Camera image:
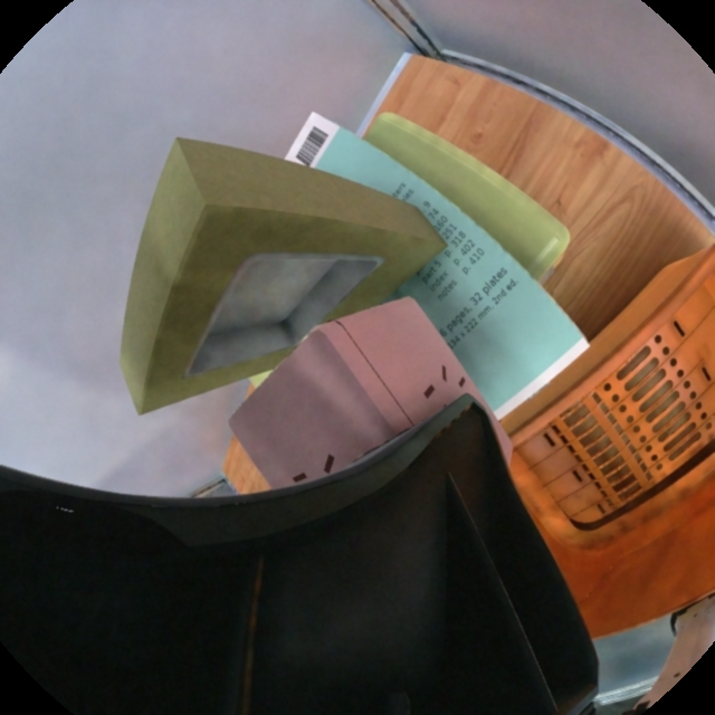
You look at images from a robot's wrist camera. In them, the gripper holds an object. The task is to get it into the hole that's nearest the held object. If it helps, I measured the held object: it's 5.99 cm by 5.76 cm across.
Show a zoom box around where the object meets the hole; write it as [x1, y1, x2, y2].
[70, 80, 510, 520]
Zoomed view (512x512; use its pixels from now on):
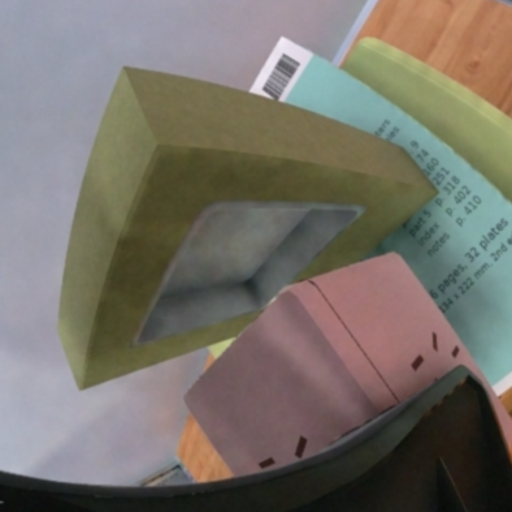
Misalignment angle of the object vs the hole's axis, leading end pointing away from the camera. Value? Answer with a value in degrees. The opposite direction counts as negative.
-3
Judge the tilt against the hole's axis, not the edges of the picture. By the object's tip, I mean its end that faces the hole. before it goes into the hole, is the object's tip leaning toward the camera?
yes
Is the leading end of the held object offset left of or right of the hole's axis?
right
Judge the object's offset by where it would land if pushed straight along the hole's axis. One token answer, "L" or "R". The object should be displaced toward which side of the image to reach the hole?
L
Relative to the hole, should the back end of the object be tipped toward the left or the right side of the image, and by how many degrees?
Toward the left side, 4 degrees
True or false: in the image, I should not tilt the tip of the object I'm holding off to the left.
True
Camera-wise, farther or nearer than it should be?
Nearer
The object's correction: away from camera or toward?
Away from the camera.
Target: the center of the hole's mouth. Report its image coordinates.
(245, 275)
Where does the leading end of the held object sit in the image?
(288, 319)
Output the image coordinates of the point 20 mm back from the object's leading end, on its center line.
(327, 375)
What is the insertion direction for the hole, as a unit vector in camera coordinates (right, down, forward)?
[-0.52, -0.84, 0.14]
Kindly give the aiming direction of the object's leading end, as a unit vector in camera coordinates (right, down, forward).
[-0.58, -0.81, 0.07]
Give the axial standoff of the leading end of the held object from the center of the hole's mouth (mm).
21
